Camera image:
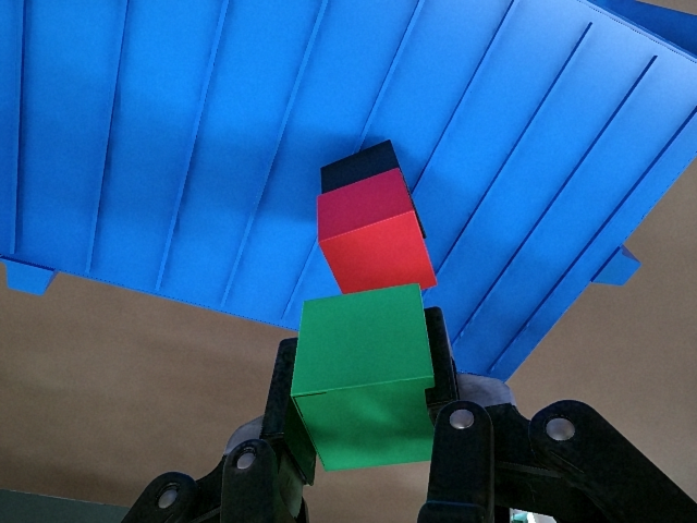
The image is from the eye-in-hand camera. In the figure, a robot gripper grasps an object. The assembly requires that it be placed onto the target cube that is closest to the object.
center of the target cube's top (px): (380, 264)
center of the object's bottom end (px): (371, 332)
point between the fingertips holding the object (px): (372, 346)
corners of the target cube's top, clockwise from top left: (317, 242), (414, 209), (438, 285), (350, 313)
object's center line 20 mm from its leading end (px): (372, 382)
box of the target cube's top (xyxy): [317, 209, 438, 313]
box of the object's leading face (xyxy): [302, 281, 433, 375]
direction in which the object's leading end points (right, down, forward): [0.02, -0.60, 0.80]
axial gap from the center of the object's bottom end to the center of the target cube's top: 3.07 cm
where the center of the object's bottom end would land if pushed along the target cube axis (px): (362, 275)
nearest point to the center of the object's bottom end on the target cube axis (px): (392, 321)
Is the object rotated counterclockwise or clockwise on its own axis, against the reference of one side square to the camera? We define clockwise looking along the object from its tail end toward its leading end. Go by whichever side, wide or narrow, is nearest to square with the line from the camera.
counterclockwise
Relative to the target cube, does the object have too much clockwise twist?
Yes.
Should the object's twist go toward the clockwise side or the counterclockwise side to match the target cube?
counterclockwise
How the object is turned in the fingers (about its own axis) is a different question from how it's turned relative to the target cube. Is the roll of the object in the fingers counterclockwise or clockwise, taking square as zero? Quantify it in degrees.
6.7° clockwise
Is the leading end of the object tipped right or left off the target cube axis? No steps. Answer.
right
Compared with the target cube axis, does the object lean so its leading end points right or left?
right
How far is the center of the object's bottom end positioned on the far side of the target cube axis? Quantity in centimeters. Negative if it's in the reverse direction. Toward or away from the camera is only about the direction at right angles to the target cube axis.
+0.32
